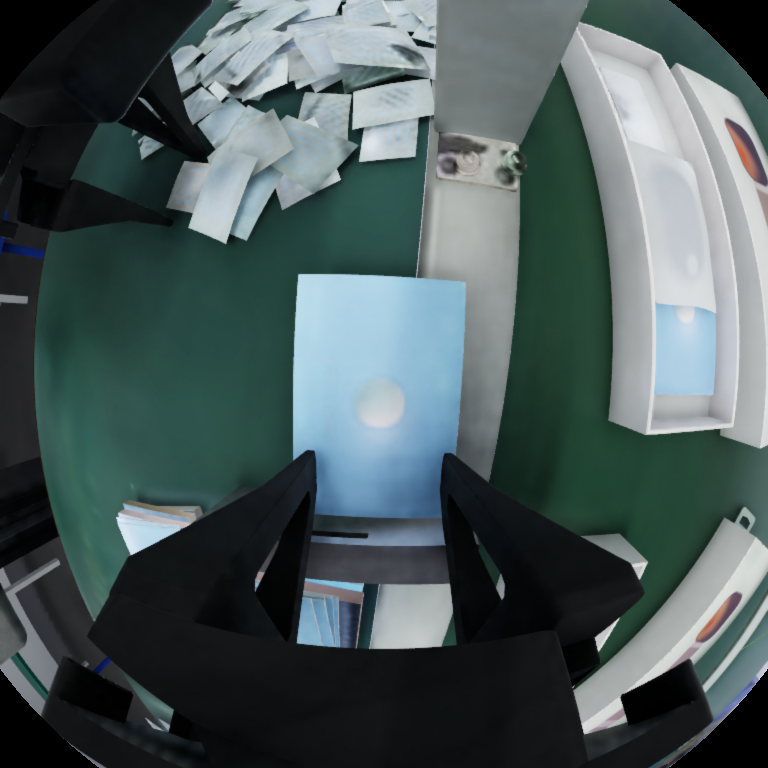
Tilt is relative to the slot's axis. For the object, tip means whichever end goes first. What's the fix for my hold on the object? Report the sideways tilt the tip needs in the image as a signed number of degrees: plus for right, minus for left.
5°
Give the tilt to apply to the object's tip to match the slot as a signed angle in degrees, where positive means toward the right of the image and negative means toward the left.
+5°
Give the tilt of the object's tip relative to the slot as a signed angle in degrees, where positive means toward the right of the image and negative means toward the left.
-5°
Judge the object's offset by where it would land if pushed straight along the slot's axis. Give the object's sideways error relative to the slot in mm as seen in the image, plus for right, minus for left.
+31.3 mm
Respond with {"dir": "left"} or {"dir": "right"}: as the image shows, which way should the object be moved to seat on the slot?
{"dir": "left"}
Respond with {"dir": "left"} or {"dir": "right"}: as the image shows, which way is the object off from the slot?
{"dir": "right"}
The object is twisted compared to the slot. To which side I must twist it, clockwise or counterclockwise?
Clockwise
